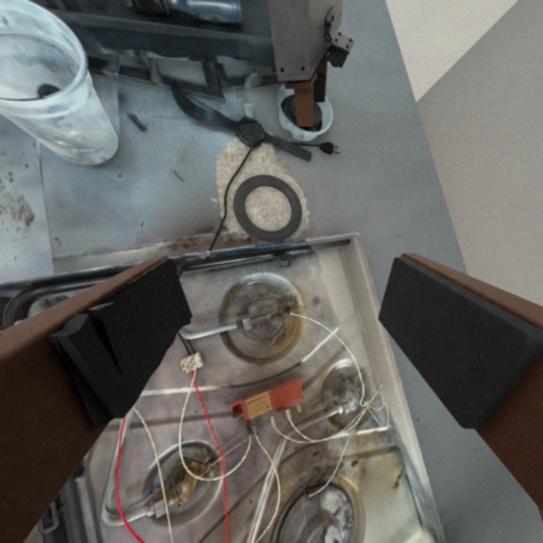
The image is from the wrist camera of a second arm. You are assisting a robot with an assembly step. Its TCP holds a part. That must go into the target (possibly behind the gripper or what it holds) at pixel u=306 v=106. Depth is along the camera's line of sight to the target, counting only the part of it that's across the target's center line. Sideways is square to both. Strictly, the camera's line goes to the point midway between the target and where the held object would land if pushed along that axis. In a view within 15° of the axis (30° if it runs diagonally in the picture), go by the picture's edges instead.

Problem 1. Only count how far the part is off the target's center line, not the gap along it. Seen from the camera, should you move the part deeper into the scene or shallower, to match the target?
Deeper

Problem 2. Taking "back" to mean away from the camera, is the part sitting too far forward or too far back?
too far forward

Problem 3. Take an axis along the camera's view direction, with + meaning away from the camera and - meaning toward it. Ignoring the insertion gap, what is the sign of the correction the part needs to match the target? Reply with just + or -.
+

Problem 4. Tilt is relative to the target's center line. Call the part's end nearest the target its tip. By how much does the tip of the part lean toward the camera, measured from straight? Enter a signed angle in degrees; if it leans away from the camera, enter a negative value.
3.8°

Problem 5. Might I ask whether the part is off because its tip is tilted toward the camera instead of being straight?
Yes

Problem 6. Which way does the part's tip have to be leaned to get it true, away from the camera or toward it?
Away
